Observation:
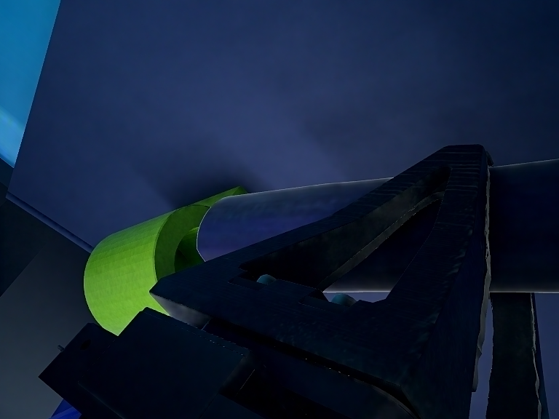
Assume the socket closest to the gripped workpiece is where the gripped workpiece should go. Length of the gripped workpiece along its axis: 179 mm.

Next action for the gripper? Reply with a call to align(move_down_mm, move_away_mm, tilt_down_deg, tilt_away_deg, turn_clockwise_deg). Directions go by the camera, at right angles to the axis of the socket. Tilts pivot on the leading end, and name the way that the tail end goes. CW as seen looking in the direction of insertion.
align(6.1, 20.3, -9, 0, 0)
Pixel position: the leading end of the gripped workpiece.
[230, 243]
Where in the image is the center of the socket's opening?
[206, 265]
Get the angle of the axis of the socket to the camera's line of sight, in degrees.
41°
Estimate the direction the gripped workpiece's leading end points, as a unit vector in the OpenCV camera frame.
[-0.75, 0.07, 0.65]
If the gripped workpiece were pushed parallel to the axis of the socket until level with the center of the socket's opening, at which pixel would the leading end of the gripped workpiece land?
[166, 261]
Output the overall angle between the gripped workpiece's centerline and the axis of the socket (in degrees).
9°
